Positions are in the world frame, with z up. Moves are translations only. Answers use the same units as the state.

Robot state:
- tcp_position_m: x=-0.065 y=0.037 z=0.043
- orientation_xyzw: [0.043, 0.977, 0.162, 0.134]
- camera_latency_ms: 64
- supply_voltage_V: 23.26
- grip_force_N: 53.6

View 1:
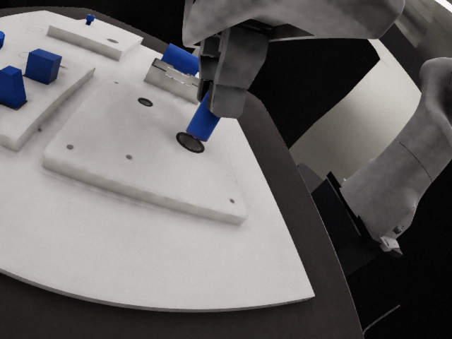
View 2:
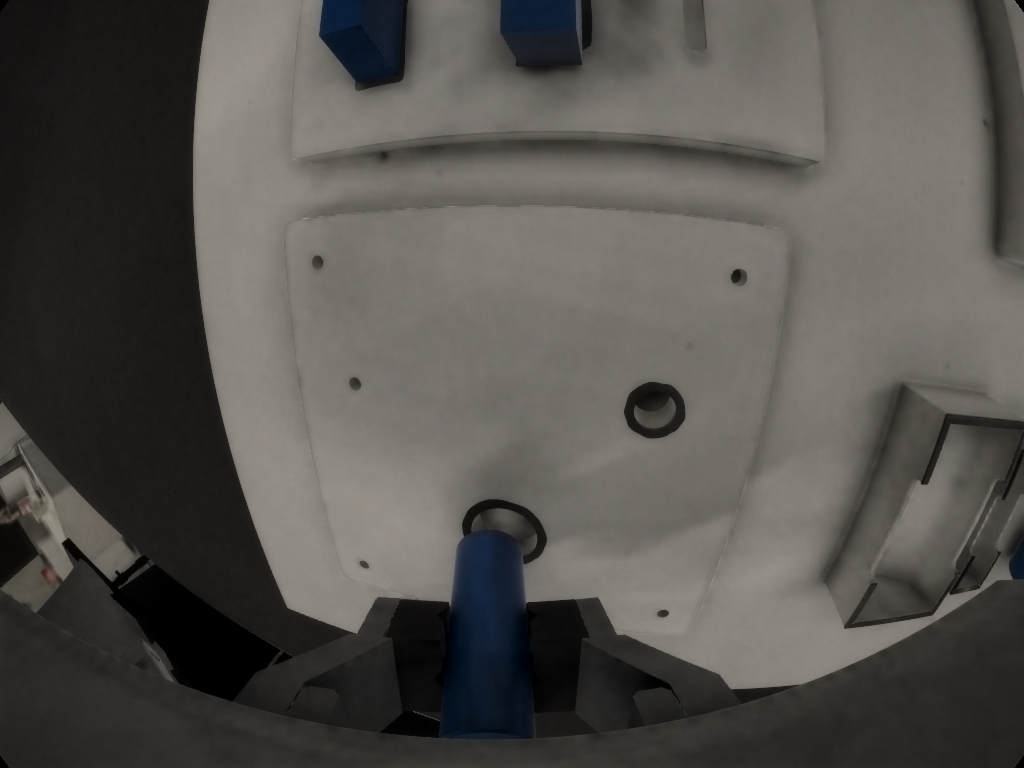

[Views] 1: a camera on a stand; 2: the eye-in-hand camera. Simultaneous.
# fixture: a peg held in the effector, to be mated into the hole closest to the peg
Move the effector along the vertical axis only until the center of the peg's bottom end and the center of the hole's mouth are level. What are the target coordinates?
x=-0.065 y=0.037 z=0.036
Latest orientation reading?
[0.043, 0.977, 0.162, 0.134]
